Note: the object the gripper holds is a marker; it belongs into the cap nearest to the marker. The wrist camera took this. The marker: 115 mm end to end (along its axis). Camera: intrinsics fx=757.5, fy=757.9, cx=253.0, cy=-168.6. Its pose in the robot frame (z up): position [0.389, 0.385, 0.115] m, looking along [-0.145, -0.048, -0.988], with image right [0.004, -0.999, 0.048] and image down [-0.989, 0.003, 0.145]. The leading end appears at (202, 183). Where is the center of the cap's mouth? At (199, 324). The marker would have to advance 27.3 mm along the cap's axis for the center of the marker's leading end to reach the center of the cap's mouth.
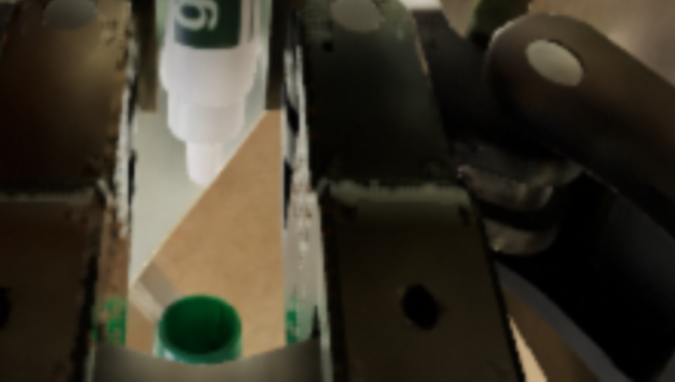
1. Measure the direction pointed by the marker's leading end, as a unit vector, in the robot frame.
[-0.99, 0.05, -0.10]
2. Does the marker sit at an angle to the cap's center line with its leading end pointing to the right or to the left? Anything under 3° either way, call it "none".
none
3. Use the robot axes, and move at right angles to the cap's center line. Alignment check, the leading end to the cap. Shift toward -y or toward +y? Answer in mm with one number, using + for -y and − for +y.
0
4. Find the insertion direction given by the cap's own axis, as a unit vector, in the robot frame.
[-1.00, 0.04, 0.00]
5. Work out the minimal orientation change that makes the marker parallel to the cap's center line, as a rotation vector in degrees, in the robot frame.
[0, 6, 1]
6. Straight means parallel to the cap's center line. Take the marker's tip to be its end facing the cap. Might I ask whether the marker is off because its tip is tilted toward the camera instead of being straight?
No
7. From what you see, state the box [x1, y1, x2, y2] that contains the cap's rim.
[163, 297, 236, 354]
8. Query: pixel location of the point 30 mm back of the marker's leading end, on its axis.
(210, 27)
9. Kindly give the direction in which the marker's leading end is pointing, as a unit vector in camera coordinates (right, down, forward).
[-0.06, 0.97, 0.24]
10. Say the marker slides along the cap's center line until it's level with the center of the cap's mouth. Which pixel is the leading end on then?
(197, 324)
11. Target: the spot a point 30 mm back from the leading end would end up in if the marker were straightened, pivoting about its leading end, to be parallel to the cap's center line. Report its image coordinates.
(208, 19)
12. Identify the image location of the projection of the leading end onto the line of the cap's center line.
(204, 183)
